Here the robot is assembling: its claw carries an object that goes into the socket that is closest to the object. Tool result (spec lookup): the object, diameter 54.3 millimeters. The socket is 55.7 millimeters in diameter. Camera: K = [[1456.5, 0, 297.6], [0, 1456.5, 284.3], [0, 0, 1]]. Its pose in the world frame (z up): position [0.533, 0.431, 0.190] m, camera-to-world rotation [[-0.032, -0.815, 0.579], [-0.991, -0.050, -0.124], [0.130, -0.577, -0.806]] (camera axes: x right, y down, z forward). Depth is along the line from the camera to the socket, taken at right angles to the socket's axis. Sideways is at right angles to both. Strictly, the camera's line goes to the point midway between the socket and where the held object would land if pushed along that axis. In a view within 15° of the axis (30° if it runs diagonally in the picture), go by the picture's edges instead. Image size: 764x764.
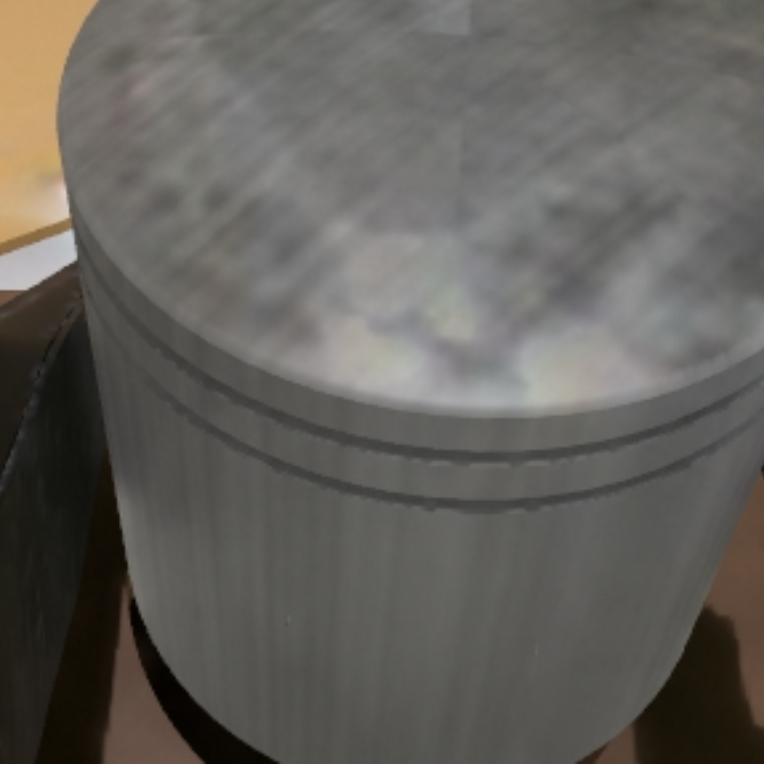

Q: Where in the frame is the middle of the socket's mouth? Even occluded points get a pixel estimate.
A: (387, 579)

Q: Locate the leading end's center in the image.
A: (412, 516)

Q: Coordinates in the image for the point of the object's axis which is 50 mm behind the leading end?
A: (457, 126)

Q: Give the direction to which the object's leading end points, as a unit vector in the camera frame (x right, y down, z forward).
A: [0.00, 0.66, 0.75]

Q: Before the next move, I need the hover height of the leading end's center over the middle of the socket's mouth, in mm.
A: 20.0 mm

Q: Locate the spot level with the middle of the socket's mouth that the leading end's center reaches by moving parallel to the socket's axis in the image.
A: (375, 602)

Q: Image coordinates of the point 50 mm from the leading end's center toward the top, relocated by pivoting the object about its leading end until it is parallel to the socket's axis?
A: (556, 181)

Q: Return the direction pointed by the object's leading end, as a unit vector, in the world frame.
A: [-0.10, -0.12, -0.99]

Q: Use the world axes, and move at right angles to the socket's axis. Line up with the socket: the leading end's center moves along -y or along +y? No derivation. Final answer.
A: -y

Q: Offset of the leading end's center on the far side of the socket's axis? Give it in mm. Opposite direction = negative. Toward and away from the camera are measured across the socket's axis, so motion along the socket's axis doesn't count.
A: -2.9

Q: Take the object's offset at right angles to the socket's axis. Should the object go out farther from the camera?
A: Yes

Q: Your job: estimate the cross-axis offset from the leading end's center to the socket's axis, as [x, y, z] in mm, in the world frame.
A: [2.6, -1.5, 0.0]

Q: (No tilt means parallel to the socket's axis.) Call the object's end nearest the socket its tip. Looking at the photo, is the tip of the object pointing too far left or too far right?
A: It's pointing too far right.

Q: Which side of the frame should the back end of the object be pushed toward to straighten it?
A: Right

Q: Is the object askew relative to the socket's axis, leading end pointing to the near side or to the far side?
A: Near side

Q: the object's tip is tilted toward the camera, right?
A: yes

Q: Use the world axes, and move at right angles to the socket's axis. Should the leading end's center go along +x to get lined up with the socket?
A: Yes
